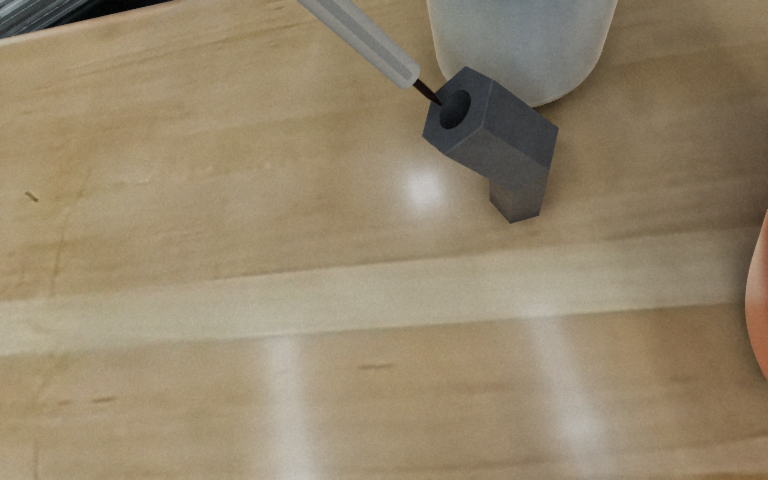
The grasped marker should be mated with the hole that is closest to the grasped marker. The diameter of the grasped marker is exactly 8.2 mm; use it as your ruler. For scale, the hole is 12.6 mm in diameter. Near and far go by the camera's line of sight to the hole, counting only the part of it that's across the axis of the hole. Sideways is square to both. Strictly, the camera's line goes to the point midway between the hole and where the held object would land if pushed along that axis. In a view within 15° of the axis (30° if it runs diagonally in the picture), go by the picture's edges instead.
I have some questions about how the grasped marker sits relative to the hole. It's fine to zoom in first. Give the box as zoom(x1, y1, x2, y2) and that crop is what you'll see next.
zoom(350, 40, 490, 180)
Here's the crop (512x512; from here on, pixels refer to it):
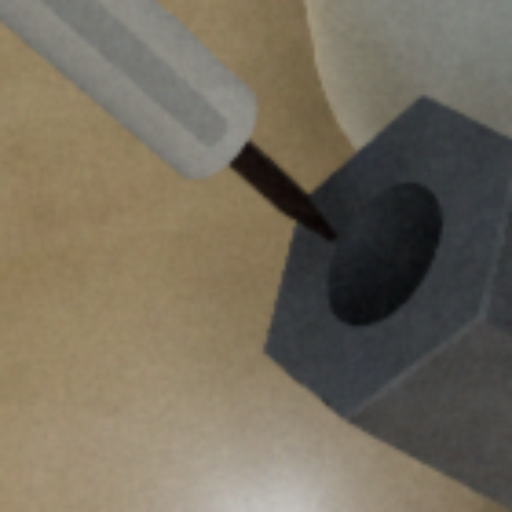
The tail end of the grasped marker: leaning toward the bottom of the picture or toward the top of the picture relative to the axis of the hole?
up
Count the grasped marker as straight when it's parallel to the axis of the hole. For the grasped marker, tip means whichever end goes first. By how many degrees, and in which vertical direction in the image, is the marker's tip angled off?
7° down
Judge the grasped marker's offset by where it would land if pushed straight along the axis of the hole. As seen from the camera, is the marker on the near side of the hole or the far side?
far
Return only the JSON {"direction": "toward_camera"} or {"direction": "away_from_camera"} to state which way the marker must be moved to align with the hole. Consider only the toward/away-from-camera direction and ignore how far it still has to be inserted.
{"direction": "toward_camera"}
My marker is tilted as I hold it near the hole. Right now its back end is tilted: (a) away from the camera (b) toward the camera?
b
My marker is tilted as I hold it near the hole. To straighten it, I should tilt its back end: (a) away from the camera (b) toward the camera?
a
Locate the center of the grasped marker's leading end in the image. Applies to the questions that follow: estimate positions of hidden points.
(332, 237)
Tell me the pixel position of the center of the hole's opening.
(382, 254)
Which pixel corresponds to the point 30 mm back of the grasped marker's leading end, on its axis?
(94, 23)
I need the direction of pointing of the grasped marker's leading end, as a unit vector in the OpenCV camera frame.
[0.65, 0.31, 0.69]
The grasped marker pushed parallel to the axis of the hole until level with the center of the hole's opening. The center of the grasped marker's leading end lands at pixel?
(353, 250)
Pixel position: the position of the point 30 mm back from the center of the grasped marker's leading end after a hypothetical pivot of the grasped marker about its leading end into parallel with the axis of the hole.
(49, 60)
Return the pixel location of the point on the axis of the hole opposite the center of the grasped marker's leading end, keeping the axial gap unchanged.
(362, 241)
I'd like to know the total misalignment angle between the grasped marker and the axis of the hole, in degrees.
9 degrees
